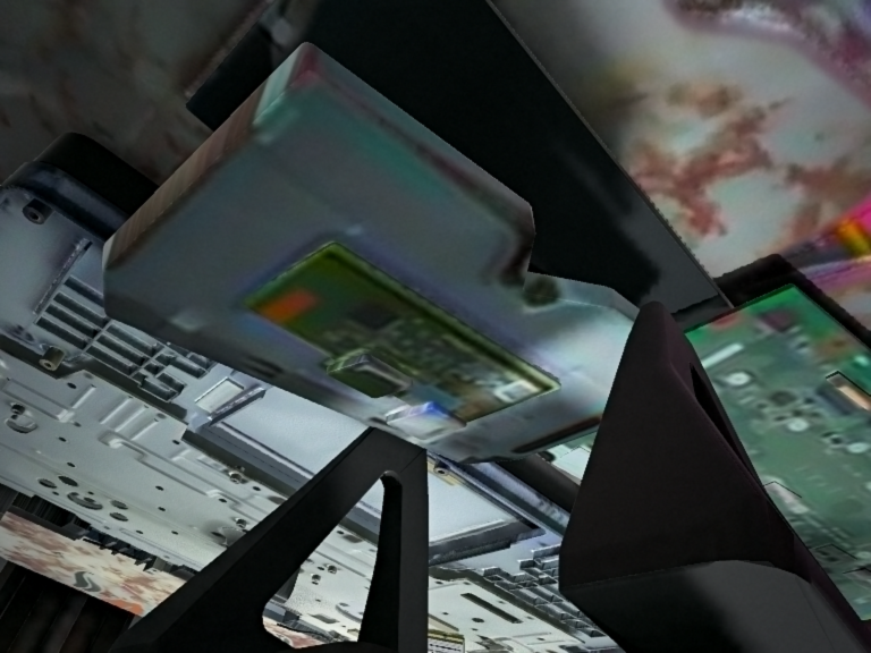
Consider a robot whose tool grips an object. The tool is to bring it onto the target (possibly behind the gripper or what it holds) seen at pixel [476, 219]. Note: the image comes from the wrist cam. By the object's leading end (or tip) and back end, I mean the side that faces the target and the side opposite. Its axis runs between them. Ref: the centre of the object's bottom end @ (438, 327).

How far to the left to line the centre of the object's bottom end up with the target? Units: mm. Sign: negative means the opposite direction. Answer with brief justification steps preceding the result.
Leading end at (438, 327), target at (476, 219)
Gap along the axis ≈ 33.6 mm
Pushed straight on, it lands at (464, 223)
Its miss has a component of 10.8 px to the left
Scale that way ≈ 4.23 px/mm
Offset = 10.8 / 4.23 = 2.6 mm
=> -2.6
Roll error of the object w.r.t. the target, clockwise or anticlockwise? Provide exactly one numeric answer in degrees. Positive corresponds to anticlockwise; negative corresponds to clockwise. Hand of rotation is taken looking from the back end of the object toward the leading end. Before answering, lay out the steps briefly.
Across its leading end, its midline runs from (329, 387) to (581, 247)
Matched to the target, that would run from (333, 389) to (577, 244)
So it's rolled about 2° clockwise
=> -2
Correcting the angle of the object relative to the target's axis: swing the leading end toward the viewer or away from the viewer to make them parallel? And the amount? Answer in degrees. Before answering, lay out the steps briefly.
Leading end at (438, 327)
10 mm back along its center line: (441, 369)
If it were straight, that would be at (429, 365)
The difference has a component of 2.5 px away from the viewer
At about 3.13 px/mm, that's 2.5 / 3.13 = 0.8 mm
Its back end leans asin(0.8 / 10) = 5° that way, so its leading end points toward the viewer
=> 5° away
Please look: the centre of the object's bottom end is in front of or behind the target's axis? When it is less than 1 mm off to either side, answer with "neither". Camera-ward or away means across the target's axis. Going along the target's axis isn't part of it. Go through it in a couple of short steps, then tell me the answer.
Leading end at (438, 327), target at (476, 219)
Gap along the axis ≈ 33.6 mm
Pushed straight on, it lands at (464, 223)
Its miss has a component of 6.9 px away from the viewer
Scale that way ≈ 3.31 px/mm
Offset = 6.9 / 3.31 = 2.1 mm
=> behind
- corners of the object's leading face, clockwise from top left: (325, 17), (713, 366), (485, 456), (73, 274)
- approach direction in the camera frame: [0.19, -0.73, 0.65]
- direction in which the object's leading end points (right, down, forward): [-0.05, -0.82, 0.57]
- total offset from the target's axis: 3.3 mm
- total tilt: 15°
